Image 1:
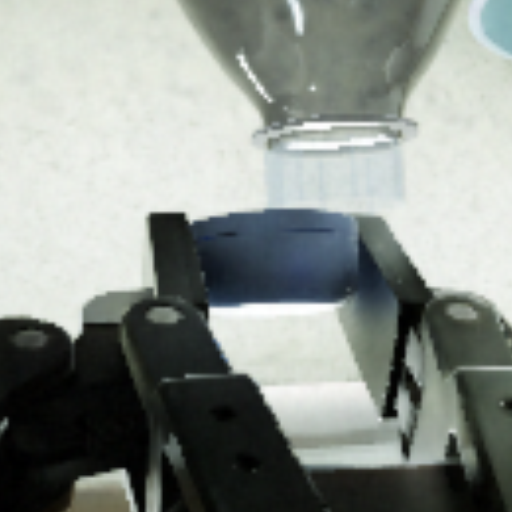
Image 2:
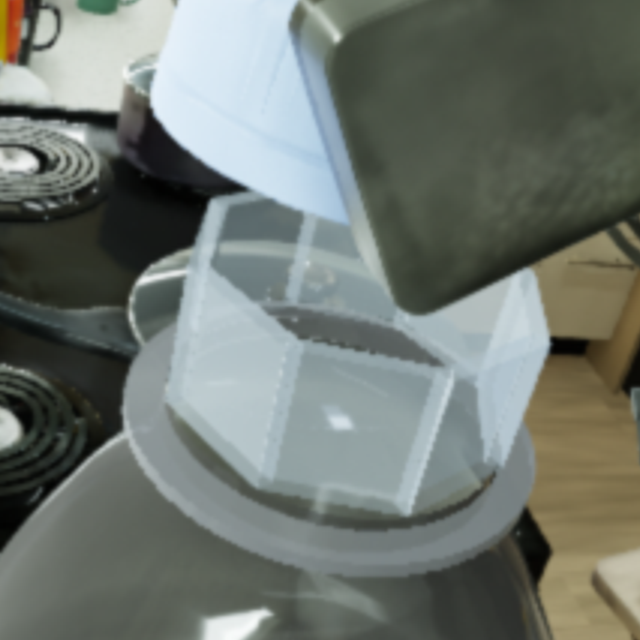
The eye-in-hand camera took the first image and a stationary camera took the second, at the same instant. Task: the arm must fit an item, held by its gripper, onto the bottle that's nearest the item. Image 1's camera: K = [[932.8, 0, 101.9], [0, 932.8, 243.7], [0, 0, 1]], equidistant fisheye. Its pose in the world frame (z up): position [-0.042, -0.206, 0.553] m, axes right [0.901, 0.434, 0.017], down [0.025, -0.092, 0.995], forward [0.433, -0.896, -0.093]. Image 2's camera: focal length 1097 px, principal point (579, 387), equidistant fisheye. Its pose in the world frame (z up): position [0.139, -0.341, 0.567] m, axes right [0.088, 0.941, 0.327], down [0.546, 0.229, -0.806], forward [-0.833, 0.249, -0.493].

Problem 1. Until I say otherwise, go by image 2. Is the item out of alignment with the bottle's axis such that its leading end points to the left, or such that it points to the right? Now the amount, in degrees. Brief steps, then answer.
Leading end at (346, 143)
10 mm back along its center line: (387, 28)
If it were straight, that would be at (379, 26)
The difference has a component of 8.8 px to the right
At about 13.03 px/mm, that's 8.8 / 13.03 = 0.7 mm
Its tail end leans asin(0.7 / 10) = 4° that way, so its leading end points to the left
Answer: left, 4°
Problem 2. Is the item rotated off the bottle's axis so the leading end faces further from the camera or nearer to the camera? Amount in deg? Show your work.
Leading end at (346, 143)
10 mm back along its center line: (387, 28)
If it were straight, that would be at (379, 26)
The difference has a component of 1.0 px further from the camera
At about 3.37 px/mm, that's 1.0 / 3.37 = 0.3 mm
Its tail end leans asin(0.3 / 10) = 2° that way, so its leading end points nearer to the camera
Answer: nearer, 2°
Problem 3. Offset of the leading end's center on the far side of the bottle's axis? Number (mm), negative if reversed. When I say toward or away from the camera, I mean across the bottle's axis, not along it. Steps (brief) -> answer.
Image 2: leading end at (346, 143), bottle at (372, 266)
Image 1: leading end at (268, 226), bottle at (338, 208)
Let g be the gap along the axis, d the offset away from image 2's camera, and s the offset to the right in image 2
s ≈ -4.3 mm
In image 2 it looks 8.9 mm out along the axis: 0.89 g + 0.45 d + 0.01 s = 8.9
In image 1 it looks -12.8 mm across the axis (right is positive): -0.75 d + 0.66 s = -12.8
Solving: g = 3.3 mm, d = 13.3 mm
Answer: 13.3
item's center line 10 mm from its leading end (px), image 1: (271, 281)
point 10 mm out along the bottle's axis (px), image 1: (340, 262)
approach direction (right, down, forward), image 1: [-0.02, -1.00, 0.09]
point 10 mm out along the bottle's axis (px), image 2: (409, 137)
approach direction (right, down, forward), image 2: [-0.33, 0.81, 0.49]
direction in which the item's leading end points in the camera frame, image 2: [-0.39, 0.80, 0.45]
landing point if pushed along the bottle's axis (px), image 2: (336, 180)
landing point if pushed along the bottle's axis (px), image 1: (267, 208)
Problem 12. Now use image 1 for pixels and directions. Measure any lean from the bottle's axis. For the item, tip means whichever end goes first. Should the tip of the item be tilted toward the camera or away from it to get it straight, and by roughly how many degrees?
Toward the camera, 4°
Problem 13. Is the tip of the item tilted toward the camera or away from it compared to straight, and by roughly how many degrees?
Away from the camera, 4°
